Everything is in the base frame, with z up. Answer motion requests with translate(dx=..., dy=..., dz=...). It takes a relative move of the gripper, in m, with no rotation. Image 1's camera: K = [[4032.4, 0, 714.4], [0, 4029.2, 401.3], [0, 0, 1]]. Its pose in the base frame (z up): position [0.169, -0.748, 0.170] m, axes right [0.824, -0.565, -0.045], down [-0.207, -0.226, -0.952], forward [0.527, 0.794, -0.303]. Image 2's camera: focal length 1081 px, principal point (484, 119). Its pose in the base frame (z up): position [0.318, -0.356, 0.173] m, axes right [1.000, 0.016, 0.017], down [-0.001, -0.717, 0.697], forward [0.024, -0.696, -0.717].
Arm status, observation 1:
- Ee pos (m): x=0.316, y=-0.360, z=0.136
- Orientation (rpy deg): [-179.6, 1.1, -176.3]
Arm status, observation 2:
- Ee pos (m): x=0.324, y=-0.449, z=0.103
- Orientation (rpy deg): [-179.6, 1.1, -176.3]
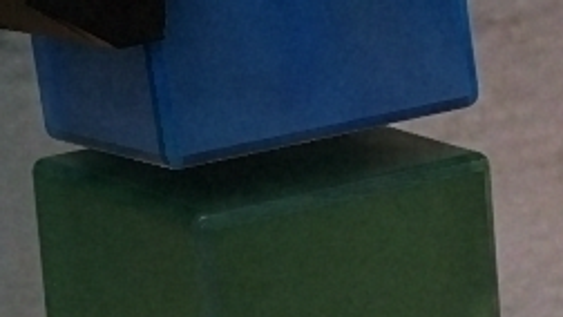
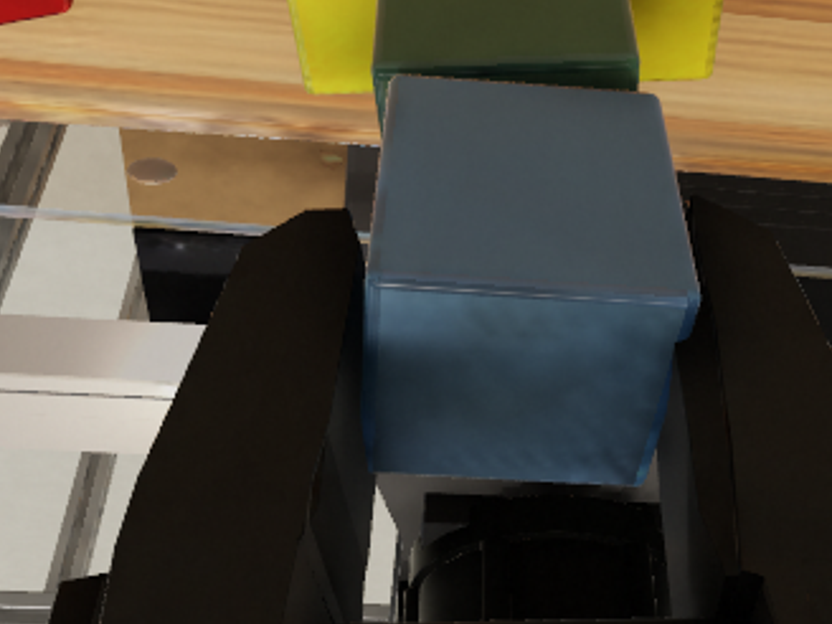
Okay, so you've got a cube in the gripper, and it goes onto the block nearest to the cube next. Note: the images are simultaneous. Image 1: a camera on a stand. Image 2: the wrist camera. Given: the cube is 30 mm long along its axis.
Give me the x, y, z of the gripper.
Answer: x=0.324, y=-0.449, z=0.103
